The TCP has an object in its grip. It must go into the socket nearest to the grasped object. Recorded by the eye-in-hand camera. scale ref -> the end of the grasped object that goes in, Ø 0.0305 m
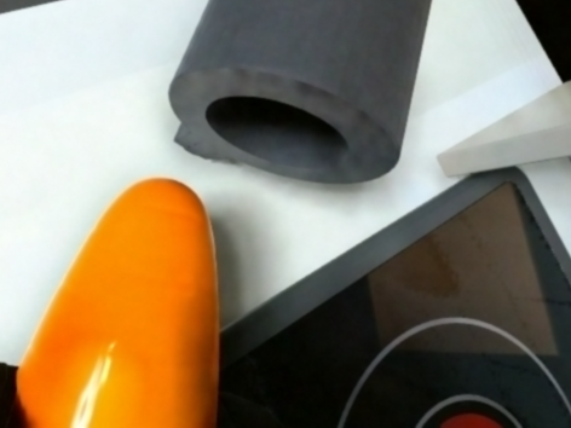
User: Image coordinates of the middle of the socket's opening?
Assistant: [273, 136]
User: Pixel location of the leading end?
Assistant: [170, 179]
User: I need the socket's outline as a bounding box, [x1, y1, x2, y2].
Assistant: [205, 96, 349, 168]
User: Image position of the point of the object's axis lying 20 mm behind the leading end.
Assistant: [146, 277]
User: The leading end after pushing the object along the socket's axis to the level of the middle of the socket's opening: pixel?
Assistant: [200, 106]
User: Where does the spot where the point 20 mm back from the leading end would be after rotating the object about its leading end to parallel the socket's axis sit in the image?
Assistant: [130, 273]
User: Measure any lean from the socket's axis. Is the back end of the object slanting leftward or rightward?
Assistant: It slants rightward.
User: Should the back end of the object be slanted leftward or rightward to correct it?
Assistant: It should be slanted leftward.
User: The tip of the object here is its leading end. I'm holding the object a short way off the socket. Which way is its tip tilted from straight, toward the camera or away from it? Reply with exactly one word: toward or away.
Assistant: toward
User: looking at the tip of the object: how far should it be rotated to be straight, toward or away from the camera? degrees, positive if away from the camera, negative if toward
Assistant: +4.9°
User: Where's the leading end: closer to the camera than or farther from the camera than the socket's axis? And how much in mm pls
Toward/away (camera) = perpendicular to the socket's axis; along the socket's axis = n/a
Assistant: 1.4 mm closer
